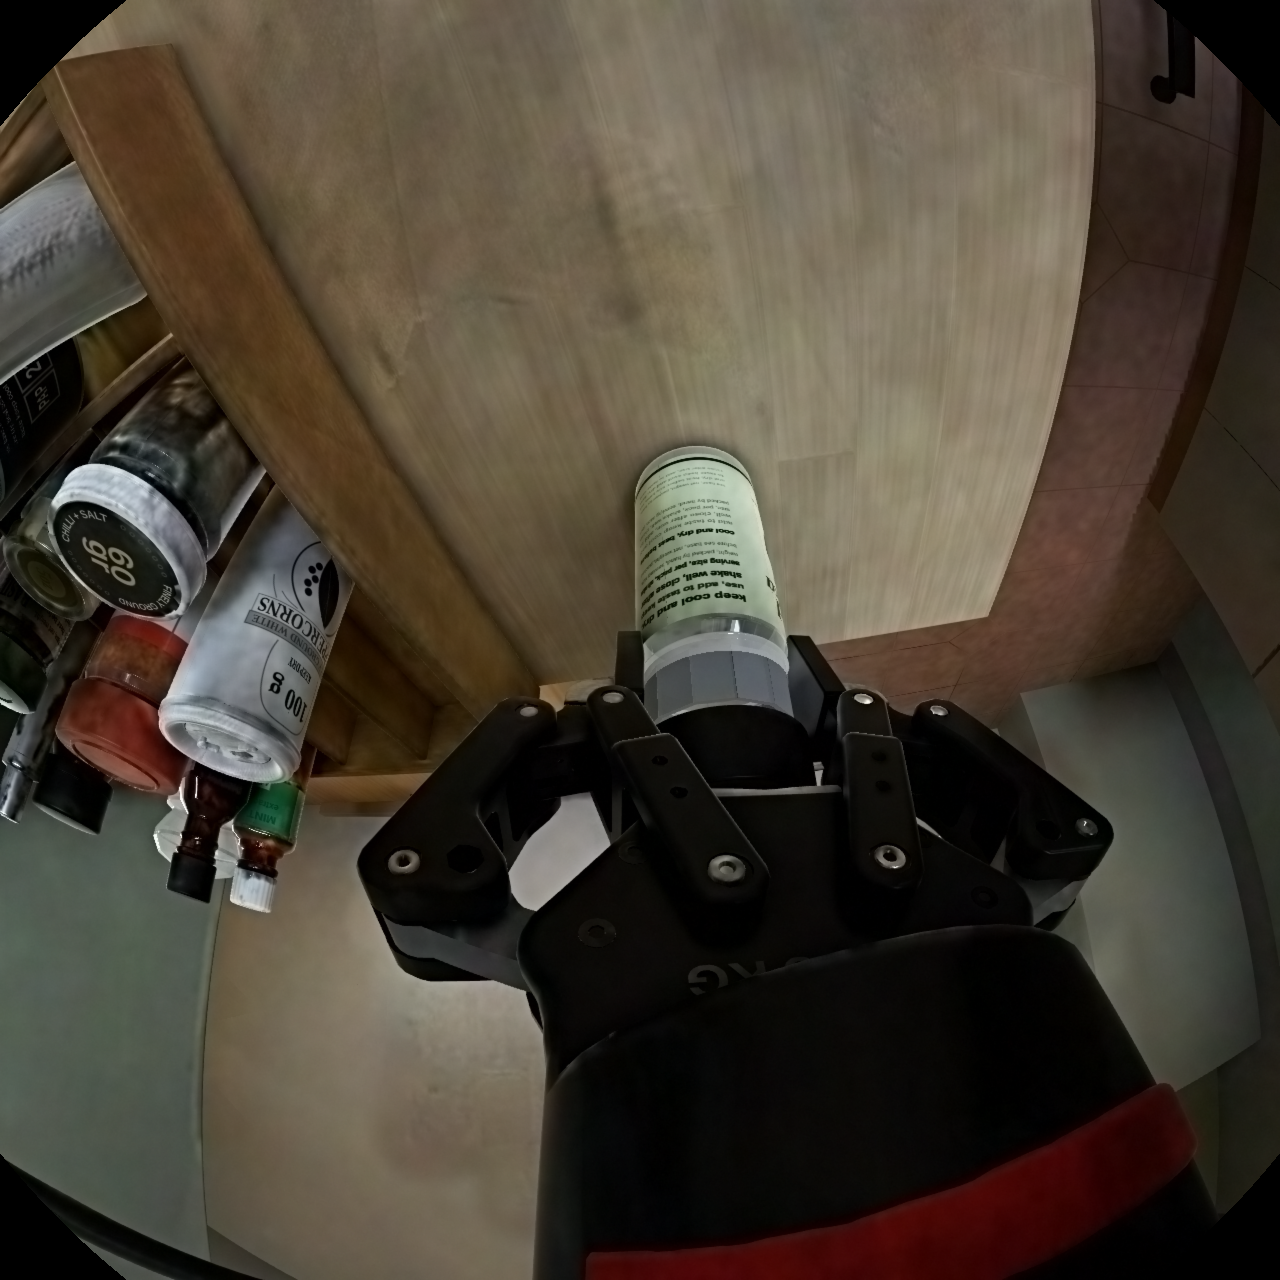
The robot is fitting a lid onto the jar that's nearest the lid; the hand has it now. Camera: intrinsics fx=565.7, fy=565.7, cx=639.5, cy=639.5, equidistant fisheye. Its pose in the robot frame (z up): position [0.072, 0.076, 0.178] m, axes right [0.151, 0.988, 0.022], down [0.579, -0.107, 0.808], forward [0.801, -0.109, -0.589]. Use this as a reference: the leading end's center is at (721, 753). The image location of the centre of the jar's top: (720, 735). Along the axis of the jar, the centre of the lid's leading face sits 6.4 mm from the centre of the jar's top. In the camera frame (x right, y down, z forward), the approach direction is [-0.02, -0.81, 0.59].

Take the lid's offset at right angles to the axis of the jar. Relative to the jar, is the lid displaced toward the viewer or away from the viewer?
Toward the viewer
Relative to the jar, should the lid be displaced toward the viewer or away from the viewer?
Away from the viewer
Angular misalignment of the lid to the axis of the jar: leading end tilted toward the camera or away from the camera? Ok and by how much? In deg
away, 4.3 deg
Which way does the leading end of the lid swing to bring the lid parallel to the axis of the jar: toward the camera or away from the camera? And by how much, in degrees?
toward, 4.3 deg
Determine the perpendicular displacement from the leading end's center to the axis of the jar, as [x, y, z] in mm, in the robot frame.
[2.0, 0.3, 0.0]
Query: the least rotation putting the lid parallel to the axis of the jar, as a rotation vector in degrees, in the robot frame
[0, 4, 0]
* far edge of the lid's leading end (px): (724, 790)
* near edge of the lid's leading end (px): (716, 705)
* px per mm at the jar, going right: 3.5
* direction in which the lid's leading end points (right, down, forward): [-0.01, -0.76, 0.65]
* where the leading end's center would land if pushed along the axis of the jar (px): (718, 732)
